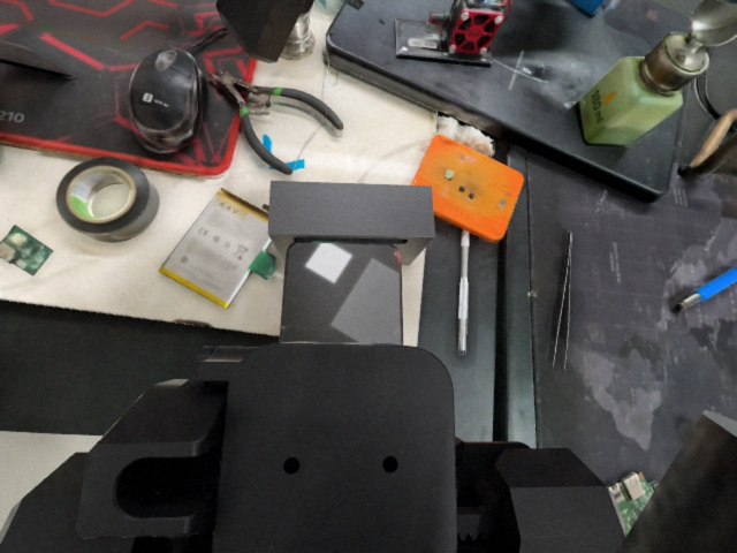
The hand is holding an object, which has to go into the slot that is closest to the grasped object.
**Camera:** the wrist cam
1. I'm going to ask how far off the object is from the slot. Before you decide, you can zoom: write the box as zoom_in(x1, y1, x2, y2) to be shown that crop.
zoom_in(220, 160, 480, 420)
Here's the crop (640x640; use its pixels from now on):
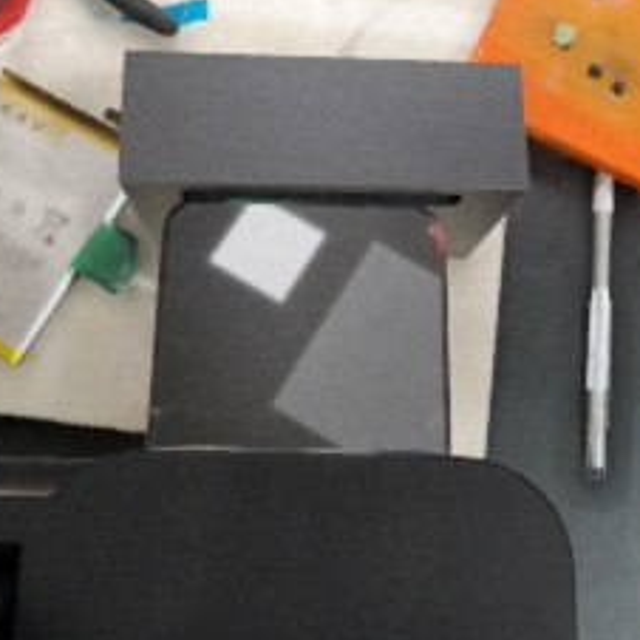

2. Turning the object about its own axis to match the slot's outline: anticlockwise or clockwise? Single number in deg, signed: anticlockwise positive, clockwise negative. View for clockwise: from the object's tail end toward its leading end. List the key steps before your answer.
Across its leading end, its midline runs from [182, 199] to [427, 208]
Matched to the slot, that would run from [182, 198] to [427, 208]
So it's rolled about 1° anticlockwise
Answer: -1

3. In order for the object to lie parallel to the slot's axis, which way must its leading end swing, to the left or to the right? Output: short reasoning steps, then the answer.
Leading end at [306, 203]
50 mm back along its center line: [302, 382]
If it were straight, that would be at [307, 383]
The difference has a component of 5.3 px to the left
At about 3.8 px/mm, that's 5.3 / 3.8 = 1.4 mm
Its tail end leans asin(1.4 / 50) = 2° that way, so its leading end points to the right
Answer: left

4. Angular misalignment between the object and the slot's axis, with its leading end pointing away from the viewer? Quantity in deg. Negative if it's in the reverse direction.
2
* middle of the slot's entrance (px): [323, 198]
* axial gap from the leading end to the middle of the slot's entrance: 3.1 mm
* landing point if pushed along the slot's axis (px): [306, 193]
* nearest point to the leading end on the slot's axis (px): [324, 208]
